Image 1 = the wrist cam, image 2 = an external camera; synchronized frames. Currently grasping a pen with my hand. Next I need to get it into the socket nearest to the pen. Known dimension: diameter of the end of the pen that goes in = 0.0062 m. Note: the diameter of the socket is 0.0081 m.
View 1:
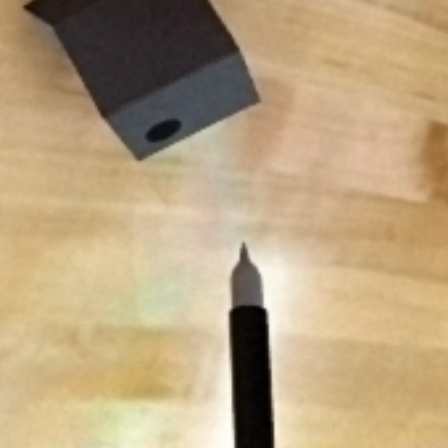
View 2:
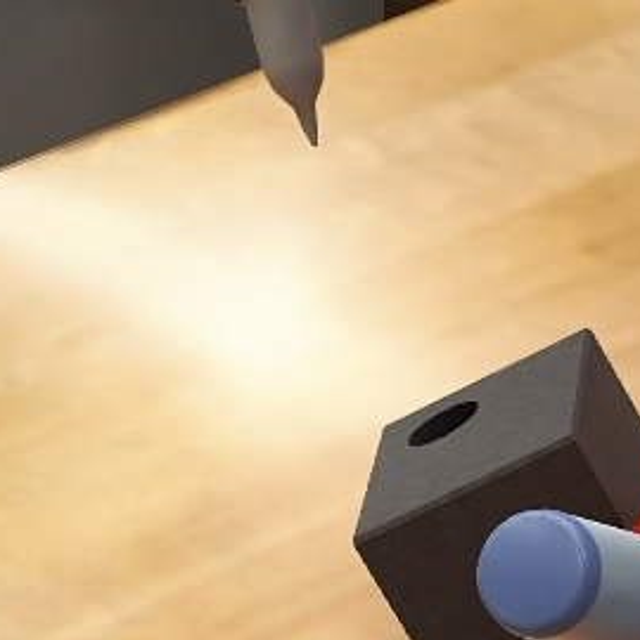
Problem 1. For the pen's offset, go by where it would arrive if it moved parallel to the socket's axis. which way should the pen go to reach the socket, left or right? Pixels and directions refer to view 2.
left

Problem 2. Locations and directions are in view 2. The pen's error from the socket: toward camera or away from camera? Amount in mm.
Toward camera, 4.6 mm.

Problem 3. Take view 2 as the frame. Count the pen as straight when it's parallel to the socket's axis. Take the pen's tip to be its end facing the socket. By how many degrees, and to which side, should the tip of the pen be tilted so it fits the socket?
15° to the right

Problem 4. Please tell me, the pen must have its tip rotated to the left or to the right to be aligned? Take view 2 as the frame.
To the right.

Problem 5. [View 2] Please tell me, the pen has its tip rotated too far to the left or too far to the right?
Too far to the left.

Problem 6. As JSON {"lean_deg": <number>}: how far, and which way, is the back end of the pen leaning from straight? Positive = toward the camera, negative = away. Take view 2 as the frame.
{"lean_deg": -17}

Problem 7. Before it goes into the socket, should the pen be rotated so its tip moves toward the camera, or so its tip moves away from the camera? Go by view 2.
It should be rotated so its tip moves away from the camera.

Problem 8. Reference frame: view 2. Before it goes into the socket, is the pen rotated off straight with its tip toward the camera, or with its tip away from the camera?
It's rotated with its tip toward the camera.
